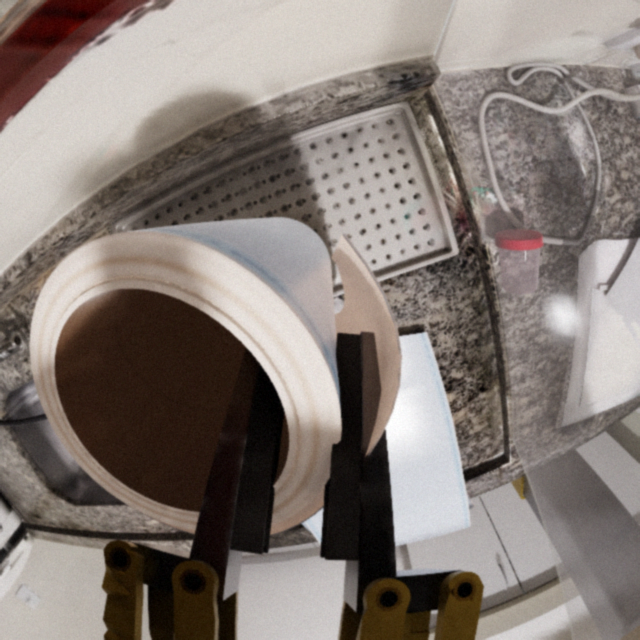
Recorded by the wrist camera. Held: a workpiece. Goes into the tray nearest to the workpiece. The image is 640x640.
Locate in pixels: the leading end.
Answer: (278, 271)
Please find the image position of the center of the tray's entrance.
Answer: (272, 231)
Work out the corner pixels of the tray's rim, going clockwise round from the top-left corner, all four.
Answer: (115, 227), (402, 106), (452, 252), (168, 352)
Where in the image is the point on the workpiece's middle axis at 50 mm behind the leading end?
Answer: (269, 281)
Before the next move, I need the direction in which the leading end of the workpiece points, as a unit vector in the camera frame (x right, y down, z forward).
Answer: [0.02, -0.30, 0.95]
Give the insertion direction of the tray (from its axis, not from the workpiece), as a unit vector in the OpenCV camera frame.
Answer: [0.01, -0.30, 0.95]
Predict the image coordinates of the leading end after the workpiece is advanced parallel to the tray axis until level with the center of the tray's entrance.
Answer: (280, 268)
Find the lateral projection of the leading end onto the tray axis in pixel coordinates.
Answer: (269, 231)
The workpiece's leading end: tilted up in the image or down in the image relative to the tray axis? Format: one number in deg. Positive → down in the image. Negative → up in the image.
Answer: 0
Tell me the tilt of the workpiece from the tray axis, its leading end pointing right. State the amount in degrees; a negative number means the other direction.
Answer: 1
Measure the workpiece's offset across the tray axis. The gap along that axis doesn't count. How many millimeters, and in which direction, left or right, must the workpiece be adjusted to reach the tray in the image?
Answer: 8.3 mm, left
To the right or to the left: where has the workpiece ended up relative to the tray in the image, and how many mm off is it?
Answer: To the right, 8.3 mm
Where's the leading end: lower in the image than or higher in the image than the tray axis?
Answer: lower
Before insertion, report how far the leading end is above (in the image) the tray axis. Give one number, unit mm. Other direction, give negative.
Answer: -39.6
